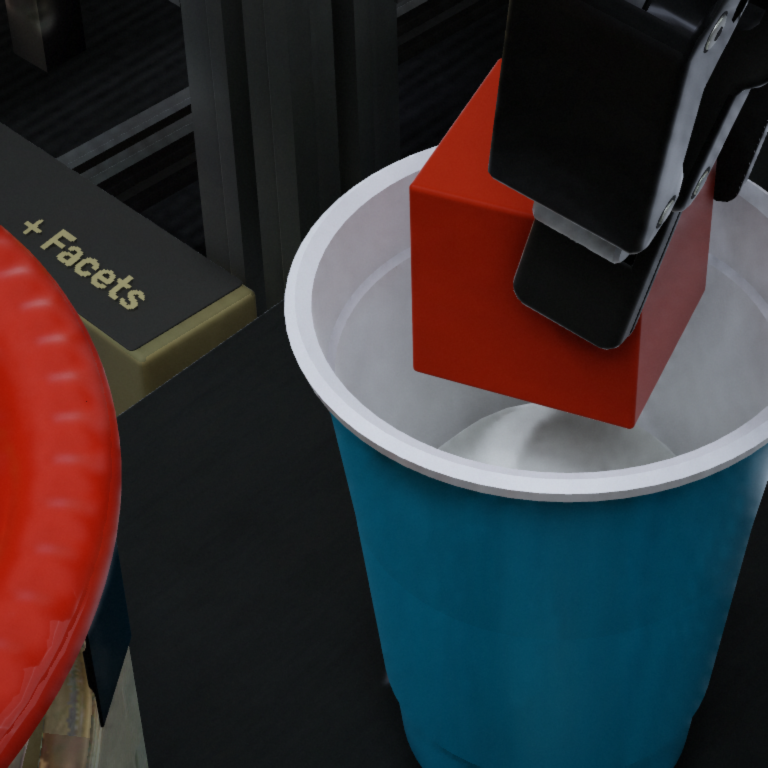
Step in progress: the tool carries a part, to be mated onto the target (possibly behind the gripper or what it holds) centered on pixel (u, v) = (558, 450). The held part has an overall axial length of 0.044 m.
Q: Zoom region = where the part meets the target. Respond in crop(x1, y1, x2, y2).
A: crop(298, 130, 768, 600)
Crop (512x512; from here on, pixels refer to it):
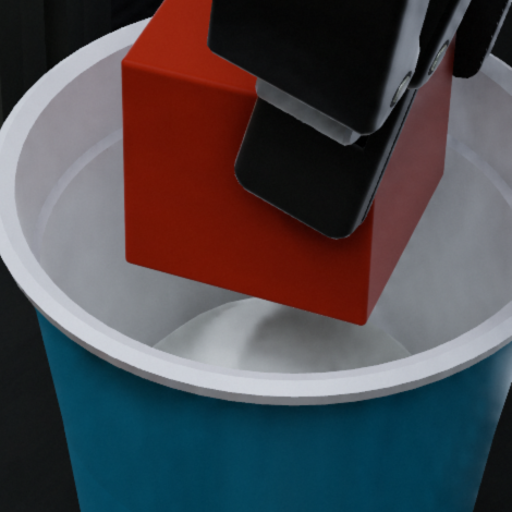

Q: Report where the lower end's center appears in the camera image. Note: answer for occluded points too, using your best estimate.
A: (287, 218)

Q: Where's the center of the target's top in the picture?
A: (283, 348)

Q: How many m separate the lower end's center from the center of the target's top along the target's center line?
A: 0.0241 m

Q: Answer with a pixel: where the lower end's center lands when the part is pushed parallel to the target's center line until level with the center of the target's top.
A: (283, 316)

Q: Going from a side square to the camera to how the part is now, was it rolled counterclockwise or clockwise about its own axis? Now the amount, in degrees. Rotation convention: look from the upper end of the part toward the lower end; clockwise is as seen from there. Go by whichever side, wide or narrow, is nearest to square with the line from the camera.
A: 19° clockwise

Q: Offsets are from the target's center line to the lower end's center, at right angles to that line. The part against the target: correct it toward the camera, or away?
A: toward the camera

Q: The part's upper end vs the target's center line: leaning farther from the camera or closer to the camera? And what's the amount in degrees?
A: 1° farther

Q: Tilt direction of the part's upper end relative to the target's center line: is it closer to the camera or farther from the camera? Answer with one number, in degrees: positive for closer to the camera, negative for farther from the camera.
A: -1

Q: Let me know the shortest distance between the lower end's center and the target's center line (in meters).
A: 0.0083
